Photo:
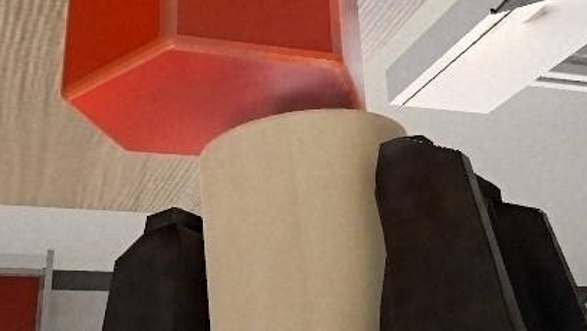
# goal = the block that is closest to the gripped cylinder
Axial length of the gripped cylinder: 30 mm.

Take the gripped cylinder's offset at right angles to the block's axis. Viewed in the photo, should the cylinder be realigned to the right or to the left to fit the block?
Left
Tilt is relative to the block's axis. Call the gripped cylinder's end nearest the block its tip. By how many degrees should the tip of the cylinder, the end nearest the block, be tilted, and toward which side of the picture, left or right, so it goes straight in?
4° to the right
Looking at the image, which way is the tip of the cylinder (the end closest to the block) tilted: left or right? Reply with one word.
left
